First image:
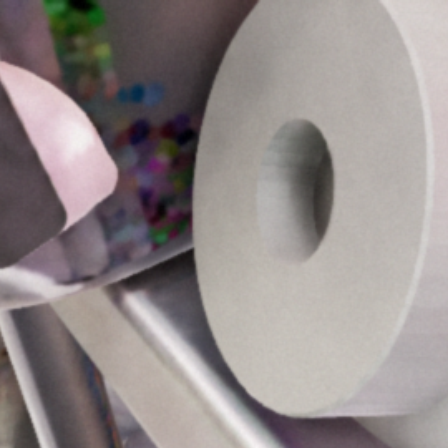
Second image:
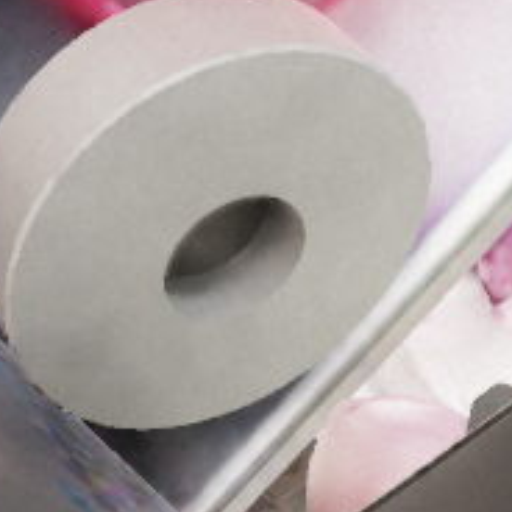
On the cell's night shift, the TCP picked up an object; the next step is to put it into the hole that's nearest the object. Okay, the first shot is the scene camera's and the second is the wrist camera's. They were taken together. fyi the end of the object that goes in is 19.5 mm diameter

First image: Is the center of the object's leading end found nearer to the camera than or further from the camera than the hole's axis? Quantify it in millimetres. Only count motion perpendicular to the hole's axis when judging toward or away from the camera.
Further, 0.4 mm
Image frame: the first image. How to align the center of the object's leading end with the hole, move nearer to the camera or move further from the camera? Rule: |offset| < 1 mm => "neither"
neither
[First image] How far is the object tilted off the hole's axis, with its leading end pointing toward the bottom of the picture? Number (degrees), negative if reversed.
+7
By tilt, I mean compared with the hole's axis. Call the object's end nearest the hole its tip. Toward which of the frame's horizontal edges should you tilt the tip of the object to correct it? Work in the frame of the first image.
Toward the top edge
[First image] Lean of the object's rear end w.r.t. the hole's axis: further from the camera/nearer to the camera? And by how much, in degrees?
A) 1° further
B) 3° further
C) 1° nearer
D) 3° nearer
D
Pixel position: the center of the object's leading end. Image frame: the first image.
(113, 179)
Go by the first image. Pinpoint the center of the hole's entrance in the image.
(293, 192)
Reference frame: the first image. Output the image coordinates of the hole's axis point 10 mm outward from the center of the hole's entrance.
(232, 188)
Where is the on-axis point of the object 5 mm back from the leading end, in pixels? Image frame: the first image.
(79, 173)
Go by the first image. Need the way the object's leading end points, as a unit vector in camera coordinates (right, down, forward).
[0.82, 0.13, 0.56]
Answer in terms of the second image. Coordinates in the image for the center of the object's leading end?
(344, 408)
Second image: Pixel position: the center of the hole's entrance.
(236, 261)
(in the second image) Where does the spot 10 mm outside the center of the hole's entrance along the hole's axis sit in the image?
(272, 309)
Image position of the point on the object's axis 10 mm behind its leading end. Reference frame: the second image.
(385, 466)
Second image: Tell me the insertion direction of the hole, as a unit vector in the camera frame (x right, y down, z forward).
[-0.55, -0.60, 0.58]
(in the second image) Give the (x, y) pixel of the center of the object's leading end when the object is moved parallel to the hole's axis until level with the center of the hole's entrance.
(235, 263)
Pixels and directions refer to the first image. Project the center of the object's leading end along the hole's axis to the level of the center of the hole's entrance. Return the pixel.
(292, 192)
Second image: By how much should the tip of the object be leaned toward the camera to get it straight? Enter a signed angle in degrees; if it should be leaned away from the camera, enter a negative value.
7°
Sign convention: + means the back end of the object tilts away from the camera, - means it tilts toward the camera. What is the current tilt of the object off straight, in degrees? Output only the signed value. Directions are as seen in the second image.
-7
